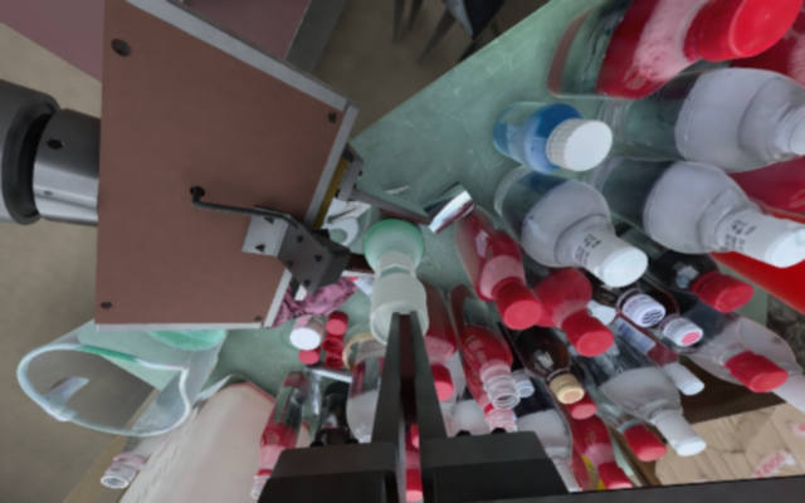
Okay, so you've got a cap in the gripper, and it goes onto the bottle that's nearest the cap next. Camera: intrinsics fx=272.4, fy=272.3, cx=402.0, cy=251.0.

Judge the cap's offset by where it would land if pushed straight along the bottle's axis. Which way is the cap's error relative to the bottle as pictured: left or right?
Right
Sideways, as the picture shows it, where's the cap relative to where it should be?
Too far right
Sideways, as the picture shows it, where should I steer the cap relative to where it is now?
Further left
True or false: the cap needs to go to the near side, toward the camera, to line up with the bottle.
True
